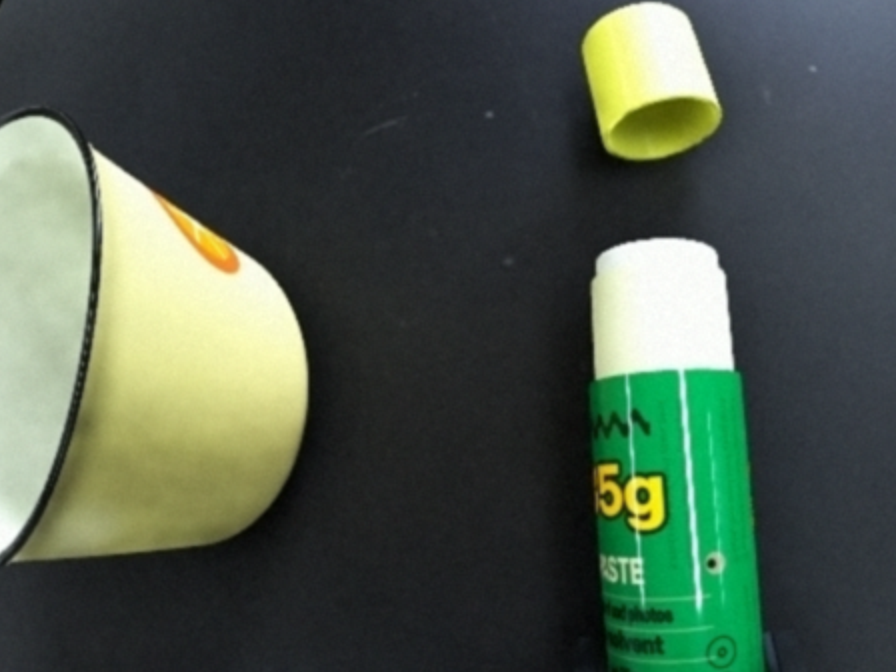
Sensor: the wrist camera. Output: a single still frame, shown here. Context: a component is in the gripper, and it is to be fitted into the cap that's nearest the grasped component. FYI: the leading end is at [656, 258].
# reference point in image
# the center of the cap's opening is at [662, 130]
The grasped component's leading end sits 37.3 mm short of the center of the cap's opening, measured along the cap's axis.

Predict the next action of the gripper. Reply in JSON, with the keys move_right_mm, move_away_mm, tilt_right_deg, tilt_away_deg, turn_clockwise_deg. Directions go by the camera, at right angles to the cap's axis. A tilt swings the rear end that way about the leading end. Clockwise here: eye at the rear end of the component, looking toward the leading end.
{"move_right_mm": 8.9, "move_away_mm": 16.4, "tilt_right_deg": 10, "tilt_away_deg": 0, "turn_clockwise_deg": 0}
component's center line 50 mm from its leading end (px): [674, 507]
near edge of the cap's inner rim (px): [656, 101]
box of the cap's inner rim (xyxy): [608, 98, 715, 158]
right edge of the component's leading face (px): [717, 252]
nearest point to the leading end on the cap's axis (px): [702, 269]
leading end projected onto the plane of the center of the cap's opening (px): [617, 106]
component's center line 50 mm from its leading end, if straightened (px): [720, 500]
